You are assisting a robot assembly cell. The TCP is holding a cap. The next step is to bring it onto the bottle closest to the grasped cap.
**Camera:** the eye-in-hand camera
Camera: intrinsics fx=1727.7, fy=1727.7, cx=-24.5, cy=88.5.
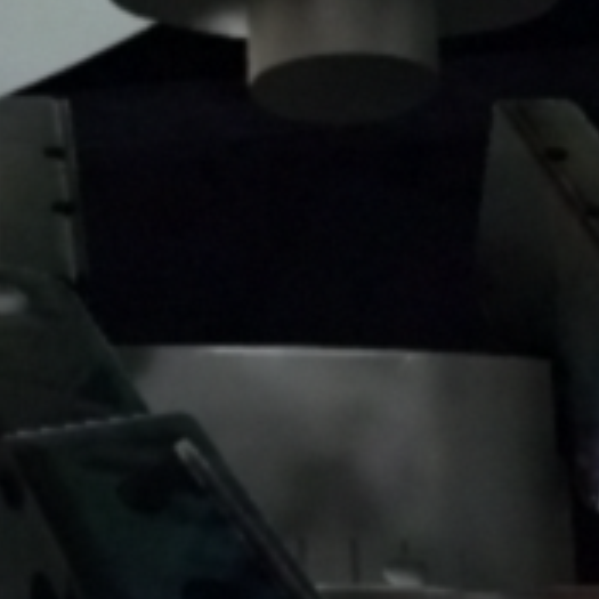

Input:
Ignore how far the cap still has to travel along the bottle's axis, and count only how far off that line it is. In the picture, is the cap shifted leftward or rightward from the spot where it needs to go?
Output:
It's shifted leftward.
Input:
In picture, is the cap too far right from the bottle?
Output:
No
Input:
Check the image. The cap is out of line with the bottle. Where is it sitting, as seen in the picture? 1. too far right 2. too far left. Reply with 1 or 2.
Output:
2
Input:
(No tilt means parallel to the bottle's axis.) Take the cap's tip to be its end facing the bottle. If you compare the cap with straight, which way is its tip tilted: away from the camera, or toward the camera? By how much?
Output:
Toward the camera, 7 degrees
